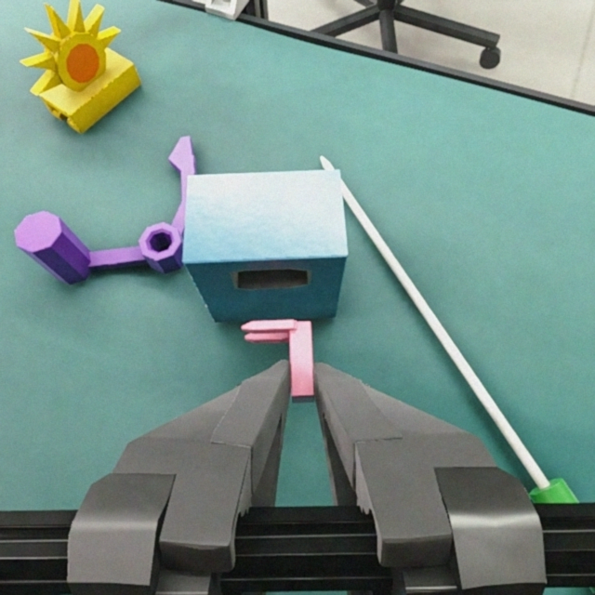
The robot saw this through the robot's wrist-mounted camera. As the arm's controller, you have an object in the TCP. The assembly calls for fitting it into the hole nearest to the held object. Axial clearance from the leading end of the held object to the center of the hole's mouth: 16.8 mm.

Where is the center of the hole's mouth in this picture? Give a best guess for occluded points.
(271, 279)

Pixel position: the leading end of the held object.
(276, 327)

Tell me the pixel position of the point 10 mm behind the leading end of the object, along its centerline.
(277, 353)

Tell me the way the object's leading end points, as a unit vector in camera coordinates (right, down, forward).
[-0.04, -0.89, 0.45]

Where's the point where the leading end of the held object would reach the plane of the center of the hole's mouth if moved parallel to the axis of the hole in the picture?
(275, 286)

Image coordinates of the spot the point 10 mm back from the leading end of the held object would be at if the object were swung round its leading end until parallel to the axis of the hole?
(277, 353)

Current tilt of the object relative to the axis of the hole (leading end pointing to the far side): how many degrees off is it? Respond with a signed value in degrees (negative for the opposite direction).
4

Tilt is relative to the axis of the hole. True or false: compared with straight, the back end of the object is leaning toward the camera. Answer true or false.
true

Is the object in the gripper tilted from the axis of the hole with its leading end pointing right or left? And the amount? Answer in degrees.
0 degrees

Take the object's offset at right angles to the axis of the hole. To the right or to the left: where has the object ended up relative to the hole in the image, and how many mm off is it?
To the right, 1.5 mm

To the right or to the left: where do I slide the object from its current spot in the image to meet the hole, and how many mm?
To the left, 1.5 mm

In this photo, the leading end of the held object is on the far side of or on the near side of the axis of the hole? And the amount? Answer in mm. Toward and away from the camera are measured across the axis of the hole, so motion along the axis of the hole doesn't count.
6.9 mm to the far side

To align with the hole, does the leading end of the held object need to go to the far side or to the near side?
Near side

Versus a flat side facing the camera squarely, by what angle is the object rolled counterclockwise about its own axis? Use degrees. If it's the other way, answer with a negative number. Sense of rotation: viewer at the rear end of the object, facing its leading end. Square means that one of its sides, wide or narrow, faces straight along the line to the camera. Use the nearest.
2

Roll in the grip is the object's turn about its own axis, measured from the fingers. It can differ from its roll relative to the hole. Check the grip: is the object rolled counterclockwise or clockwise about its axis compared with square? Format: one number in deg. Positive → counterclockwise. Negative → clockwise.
0
